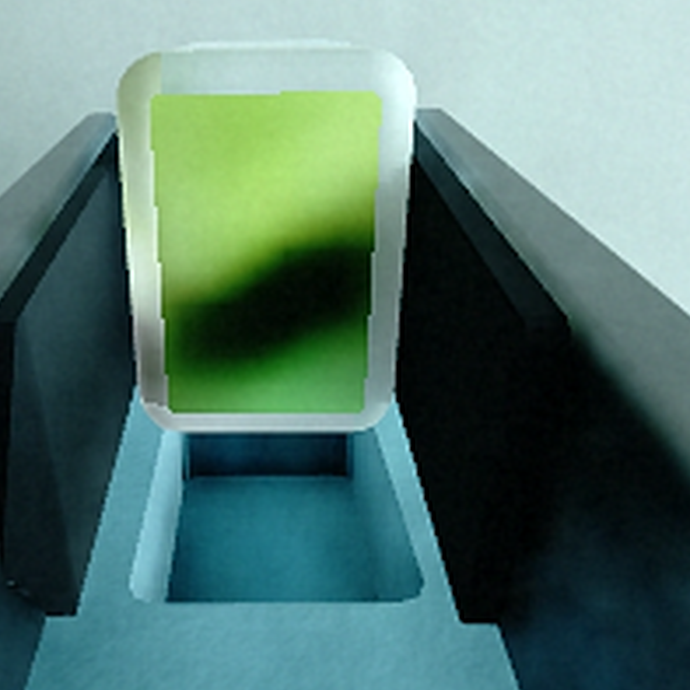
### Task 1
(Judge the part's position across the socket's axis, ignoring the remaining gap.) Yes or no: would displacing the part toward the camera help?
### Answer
Yes

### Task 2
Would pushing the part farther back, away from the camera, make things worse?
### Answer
Yes

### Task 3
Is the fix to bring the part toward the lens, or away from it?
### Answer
Toward the lens, 5.7 mm.
